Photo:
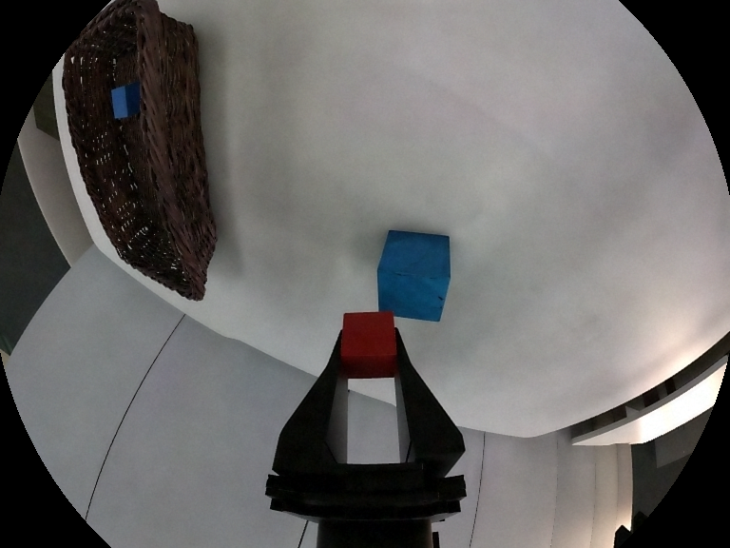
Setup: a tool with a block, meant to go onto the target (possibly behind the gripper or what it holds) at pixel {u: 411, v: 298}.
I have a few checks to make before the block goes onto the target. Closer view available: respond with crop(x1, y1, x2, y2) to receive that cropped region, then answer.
crop(280, 190, 510, 420)
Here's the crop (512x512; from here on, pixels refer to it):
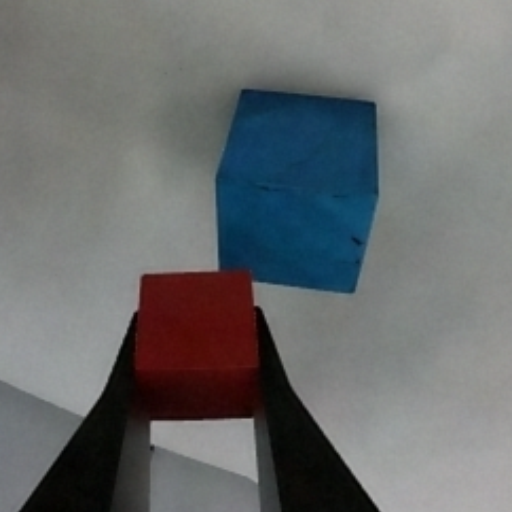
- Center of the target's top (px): (291, 242)
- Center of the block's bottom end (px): (198, 304)
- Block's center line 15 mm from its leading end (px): (199, 350)
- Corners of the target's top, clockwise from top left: (213, 176), (380, 196), (355, 296), (218, 278)
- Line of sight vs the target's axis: 49°
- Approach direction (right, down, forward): [0.23, -0.68, 0.70]
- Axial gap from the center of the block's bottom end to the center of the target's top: 36 mm
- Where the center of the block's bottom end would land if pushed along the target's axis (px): (223, 212)
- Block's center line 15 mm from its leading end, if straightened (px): (185, 350)
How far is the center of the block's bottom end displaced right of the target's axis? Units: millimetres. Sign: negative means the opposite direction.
-23
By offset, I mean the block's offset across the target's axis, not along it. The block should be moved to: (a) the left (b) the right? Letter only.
b
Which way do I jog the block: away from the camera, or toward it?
away
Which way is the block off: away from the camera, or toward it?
toward
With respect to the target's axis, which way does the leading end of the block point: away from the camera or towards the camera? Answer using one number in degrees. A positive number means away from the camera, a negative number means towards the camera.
2
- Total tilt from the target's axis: 14°
